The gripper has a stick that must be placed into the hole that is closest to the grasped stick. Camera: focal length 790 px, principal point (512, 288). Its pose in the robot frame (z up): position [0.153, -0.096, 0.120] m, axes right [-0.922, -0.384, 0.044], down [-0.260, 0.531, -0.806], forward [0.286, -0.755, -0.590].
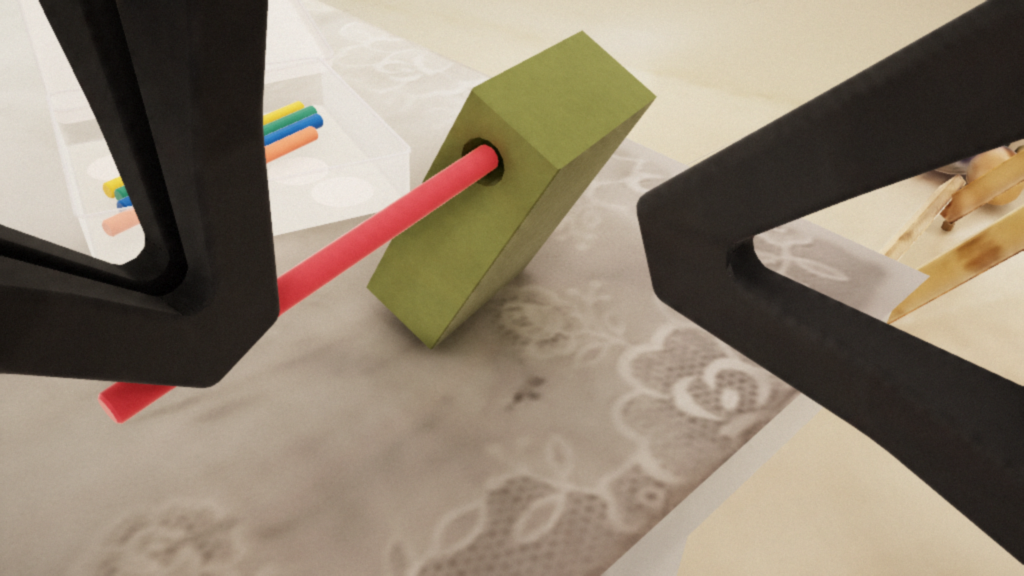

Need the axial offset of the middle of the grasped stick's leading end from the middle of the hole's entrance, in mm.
1 mm
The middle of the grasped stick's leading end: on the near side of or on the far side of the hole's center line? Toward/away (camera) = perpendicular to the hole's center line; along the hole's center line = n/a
near side
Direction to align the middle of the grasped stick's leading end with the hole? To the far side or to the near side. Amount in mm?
far side, 3 mm
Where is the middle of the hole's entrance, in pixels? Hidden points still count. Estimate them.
(482, 162)
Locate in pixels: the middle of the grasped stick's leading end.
(489, 155)
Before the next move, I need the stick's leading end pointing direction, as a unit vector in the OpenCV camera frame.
[0.63, -0.53, 0.56]
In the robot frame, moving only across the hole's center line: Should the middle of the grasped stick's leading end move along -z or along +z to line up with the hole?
-z
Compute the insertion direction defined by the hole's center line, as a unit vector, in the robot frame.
[-0.18, -0.98, 0.00]
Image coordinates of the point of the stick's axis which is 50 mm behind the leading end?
(266, 305)
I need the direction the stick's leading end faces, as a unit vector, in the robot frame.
[-0.29, -0.95, 0.12]
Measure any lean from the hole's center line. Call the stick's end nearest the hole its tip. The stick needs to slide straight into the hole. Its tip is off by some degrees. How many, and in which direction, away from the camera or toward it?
10 degrees, toward the camera.
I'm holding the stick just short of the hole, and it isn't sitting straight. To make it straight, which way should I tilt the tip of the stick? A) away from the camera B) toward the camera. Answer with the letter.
A
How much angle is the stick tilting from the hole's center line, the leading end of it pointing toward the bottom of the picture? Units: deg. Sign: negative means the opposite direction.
-1
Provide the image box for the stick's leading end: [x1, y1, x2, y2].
[479, 143, 499, 167]
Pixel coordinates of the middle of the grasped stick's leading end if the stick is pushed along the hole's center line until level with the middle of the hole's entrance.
(491, 154)
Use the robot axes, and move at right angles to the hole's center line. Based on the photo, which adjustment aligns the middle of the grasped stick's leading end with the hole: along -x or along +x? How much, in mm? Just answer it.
+x, 2 mm
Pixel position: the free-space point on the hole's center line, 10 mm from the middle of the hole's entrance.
(450, 183)
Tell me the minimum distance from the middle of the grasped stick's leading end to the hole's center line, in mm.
3 mm
